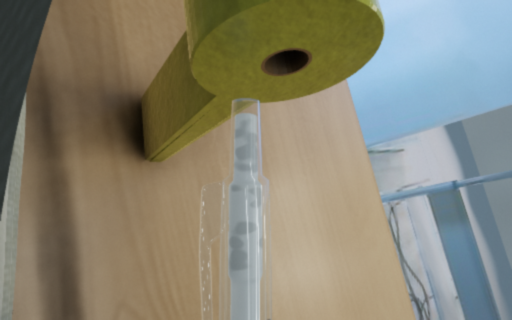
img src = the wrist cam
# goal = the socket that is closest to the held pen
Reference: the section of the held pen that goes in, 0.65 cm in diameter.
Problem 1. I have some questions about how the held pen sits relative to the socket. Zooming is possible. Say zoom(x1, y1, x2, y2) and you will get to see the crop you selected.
zoom(130, 0, 380, 250)
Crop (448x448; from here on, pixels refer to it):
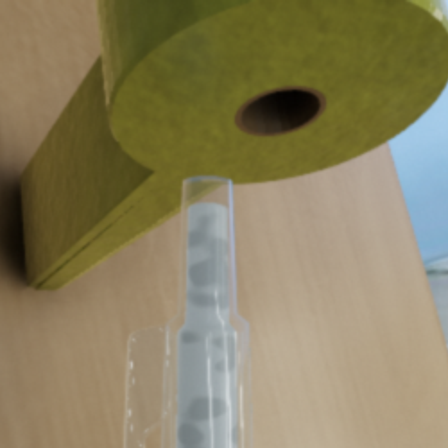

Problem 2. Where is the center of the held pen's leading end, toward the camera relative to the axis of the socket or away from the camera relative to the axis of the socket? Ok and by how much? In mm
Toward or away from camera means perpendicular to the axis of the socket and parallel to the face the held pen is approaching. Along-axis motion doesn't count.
0.9 mm away

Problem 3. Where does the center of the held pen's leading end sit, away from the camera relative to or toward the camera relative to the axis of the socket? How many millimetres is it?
0.9 mm away

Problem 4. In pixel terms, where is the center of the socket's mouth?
(280, 113)

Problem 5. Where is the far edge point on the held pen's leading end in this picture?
(211, 186)

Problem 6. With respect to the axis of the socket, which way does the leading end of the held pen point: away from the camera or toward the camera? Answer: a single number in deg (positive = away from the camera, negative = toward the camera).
-8

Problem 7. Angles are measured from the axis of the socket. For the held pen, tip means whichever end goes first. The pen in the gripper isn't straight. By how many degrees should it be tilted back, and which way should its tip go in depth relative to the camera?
8°, tip away from the camera

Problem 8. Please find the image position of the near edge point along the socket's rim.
(279, 90)

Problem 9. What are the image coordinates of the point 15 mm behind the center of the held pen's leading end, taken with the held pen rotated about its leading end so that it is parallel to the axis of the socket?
(226, 310)

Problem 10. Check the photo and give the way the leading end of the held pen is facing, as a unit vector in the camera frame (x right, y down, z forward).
[0.00, -1.00, 0.09]

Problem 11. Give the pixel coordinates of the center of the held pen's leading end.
(207, 180)

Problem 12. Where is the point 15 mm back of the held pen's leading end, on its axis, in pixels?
(207, 314)

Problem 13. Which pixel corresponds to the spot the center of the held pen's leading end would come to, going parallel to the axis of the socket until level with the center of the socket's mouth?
(200, 131)

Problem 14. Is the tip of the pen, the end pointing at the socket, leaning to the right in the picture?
Yes

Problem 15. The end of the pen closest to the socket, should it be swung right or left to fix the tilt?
It should be swung left.

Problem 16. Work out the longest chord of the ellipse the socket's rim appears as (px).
81

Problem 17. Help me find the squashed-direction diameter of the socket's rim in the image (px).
40

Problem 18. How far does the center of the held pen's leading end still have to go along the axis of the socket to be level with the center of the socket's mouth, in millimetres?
6.0 mm

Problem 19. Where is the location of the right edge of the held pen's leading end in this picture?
(233, 179)
